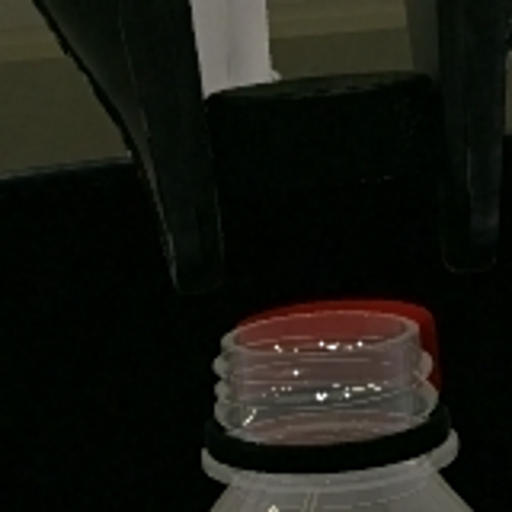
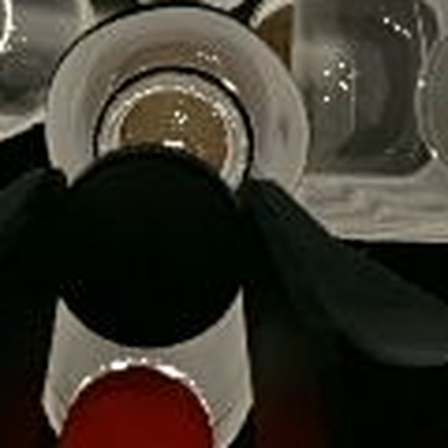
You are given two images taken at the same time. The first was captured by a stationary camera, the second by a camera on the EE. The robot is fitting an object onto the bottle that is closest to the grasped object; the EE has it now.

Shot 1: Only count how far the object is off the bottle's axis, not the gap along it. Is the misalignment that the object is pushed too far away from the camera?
Yes

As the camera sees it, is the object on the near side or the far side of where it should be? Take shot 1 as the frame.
the far side

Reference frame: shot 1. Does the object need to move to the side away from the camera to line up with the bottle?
No

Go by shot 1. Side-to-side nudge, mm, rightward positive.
-2.3 mm

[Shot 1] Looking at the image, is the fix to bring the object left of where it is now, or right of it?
The fix is to bring it left.
